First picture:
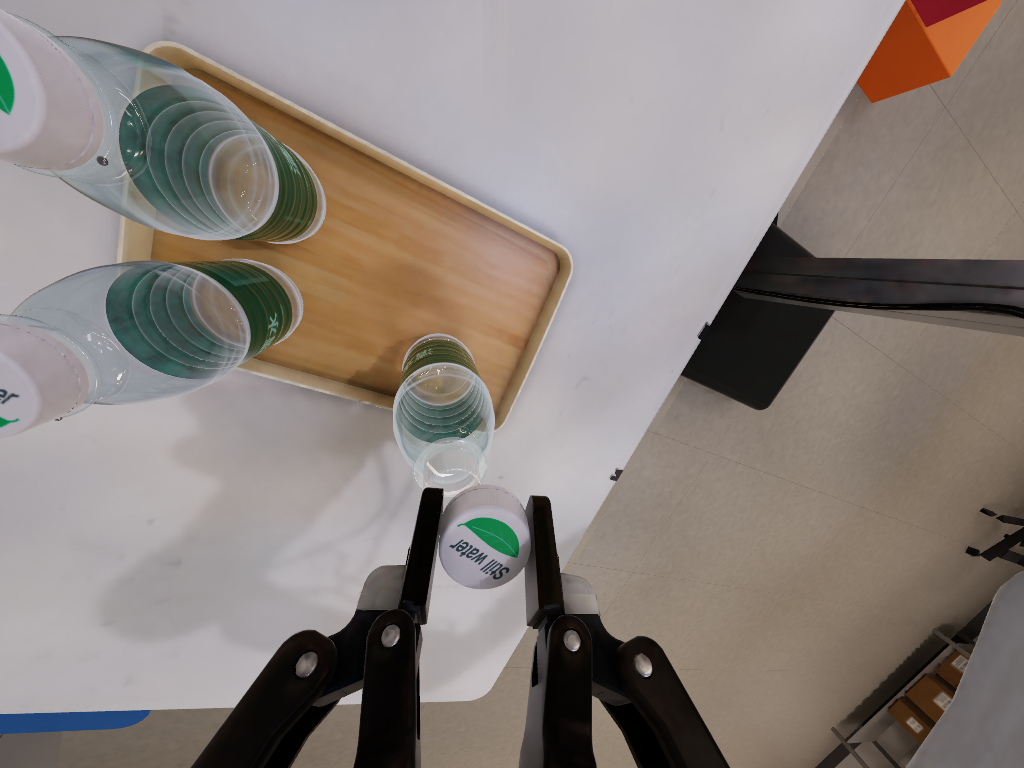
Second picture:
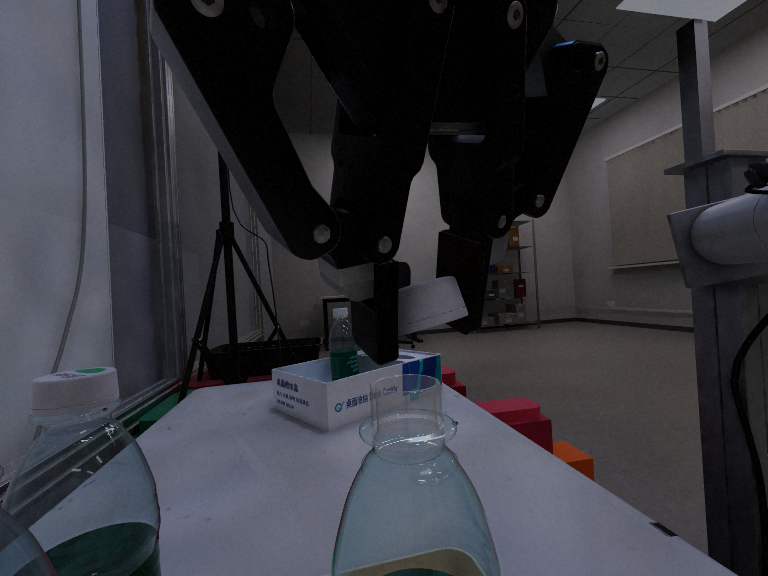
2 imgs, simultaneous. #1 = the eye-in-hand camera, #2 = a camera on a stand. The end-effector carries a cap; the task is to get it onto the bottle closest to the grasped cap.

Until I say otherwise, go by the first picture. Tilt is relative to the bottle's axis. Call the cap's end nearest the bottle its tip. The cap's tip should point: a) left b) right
a
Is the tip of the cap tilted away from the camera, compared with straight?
Yes
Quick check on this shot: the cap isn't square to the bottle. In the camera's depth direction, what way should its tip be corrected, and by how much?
Toward the camera, 13°
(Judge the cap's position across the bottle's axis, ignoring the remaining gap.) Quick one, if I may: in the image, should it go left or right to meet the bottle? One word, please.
left
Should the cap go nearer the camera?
Yes
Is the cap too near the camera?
No
